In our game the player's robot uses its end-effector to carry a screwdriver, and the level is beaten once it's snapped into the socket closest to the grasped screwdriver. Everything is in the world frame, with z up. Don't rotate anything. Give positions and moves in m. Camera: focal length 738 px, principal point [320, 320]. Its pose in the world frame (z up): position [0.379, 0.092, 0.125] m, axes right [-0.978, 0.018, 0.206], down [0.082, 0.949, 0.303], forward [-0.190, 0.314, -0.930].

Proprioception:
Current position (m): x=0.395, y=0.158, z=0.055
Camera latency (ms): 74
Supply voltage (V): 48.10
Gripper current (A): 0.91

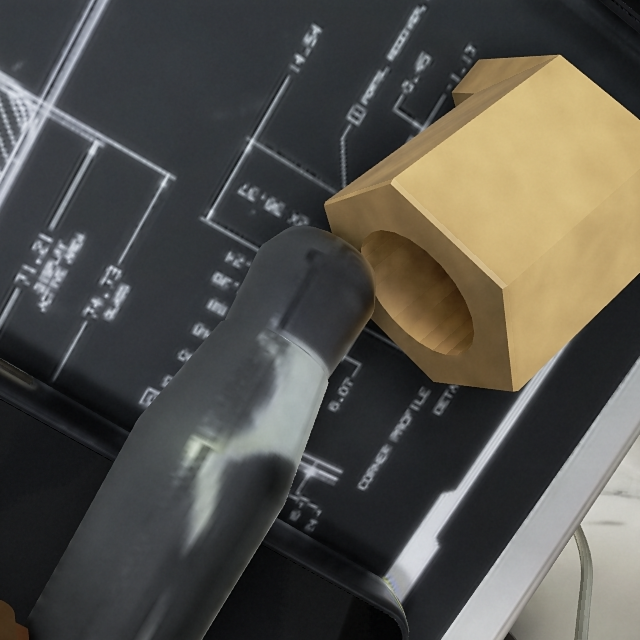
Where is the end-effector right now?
x=0.395, y=0.158, z=0.055
